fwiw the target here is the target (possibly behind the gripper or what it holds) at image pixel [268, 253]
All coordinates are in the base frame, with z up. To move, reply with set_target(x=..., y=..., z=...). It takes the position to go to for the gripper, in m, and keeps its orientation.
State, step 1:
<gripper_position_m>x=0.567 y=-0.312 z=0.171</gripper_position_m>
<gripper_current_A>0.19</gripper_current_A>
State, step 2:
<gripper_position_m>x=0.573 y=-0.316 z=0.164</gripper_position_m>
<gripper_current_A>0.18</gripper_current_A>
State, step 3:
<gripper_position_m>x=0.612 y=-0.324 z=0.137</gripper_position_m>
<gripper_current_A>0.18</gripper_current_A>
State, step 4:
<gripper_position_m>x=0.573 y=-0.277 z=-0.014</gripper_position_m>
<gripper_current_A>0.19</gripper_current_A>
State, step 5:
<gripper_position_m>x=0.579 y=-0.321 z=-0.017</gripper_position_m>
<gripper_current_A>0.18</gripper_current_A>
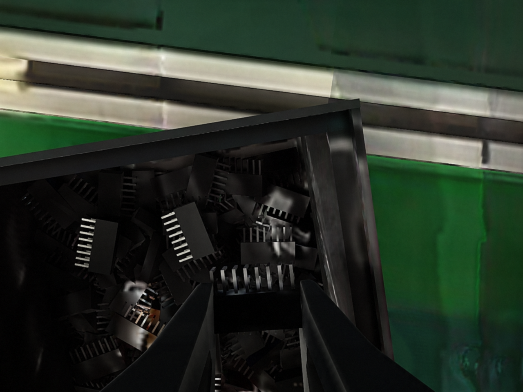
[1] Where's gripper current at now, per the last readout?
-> 0.18 A
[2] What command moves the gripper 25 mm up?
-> set_target(x=0.579, y=-0.321, z=0.008)
